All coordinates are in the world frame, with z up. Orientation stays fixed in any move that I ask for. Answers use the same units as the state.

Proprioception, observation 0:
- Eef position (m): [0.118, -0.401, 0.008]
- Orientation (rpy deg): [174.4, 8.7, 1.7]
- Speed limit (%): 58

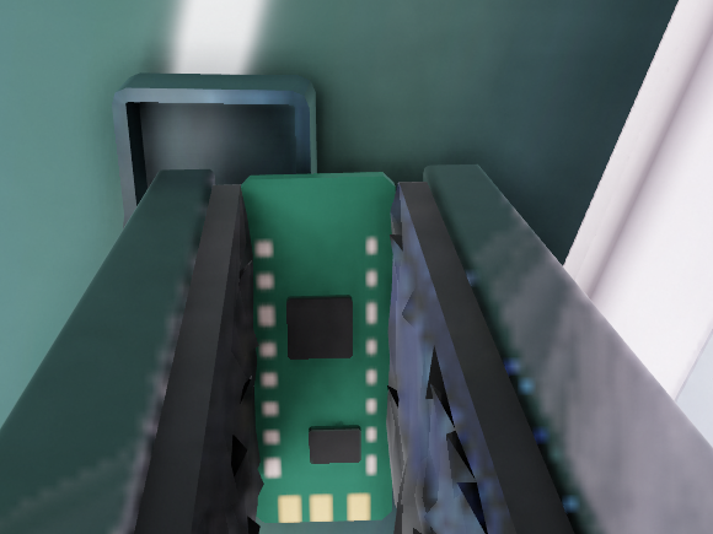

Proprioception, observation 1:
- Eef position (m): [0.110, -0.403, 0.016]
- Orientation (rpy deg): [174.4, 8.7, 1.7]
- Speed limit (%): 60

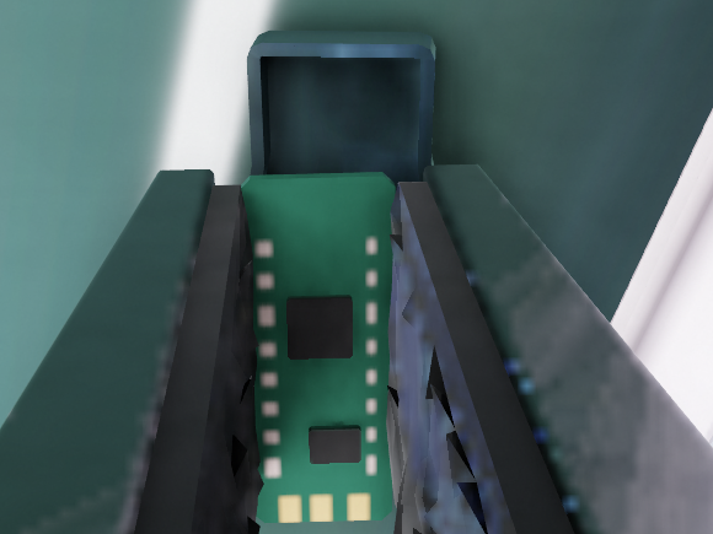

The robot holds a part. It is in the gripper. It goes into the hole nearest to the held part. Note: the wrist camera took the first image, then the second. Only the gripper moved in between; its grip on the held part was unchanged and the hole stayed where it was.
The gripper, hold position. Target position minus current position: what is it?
[0.000, 0.000, 0.000]

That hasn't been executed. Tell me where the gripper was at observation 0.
[0.118, -0.401, 0.008]
